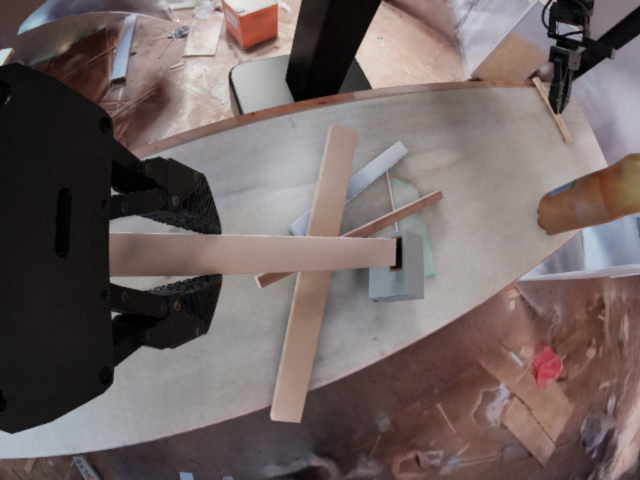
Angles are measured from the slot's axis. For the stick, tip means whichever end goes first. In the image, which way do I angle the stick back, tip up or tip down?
Tip down
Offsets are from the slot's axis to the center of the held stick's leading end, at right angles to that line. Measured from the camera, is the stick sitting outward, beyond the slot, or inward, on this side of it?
Inward
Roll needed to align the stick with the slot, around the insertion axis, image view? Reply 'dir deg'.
ccw 14
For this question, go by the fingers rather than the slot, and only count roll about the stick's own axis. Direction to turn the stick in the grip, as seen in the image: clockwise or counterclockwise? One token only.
counterclockwise
